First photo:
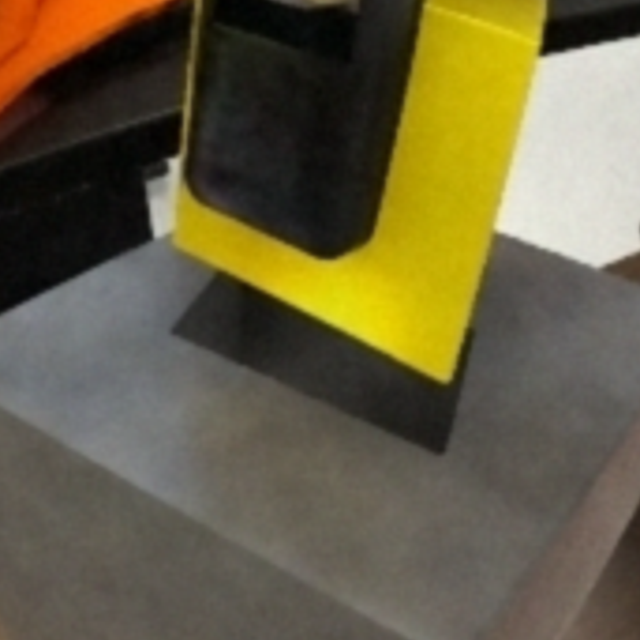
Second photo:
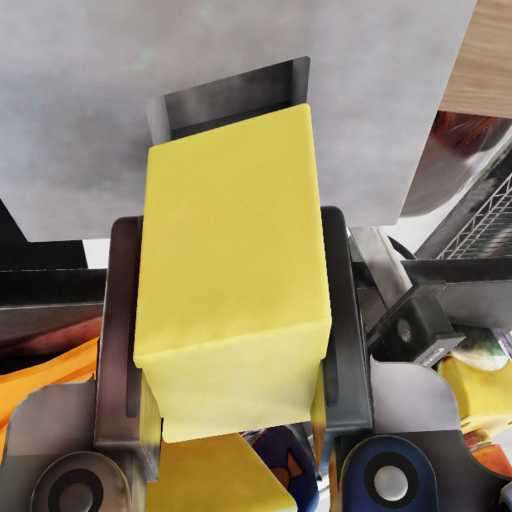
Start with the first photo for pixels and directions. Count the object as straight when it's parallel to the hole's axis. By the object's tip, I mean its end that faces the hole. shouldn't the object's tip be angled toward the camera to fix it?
yes
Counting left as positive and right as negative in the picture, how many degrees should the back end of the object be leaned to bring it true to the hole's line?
4.8°
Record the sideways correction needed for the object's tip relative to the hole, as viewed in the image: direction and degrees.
Right, 4.8°
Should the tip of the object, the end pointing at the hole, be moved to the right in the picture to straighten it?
Yes
